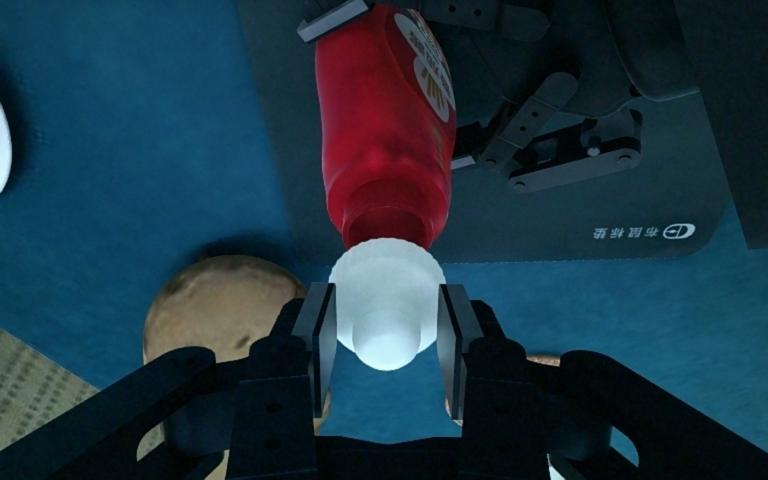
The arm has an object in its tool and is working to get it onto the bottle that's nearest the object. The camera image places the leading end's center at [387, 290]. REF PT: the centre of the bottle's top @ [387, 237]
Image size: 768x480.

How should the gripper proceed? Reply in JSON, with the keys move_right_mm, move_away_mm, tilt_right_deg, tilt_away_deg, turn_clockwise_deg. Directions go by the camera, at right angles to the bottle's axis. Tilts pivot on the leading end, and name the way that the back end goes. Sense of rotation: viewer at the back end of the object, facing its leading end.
{"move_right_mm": 0.1, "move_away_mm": -12.3, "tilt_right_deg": 0, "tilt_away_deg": 18, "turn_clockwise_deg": 0}
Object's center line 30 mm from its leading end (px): [386, 347]
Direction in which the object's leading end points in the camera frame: [0.01, -0.44, 0.90]

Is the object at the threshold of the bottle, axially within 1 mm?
No
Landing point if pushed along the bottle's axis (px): [387, 263]
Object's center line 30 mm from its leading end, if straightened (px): [386, 370]
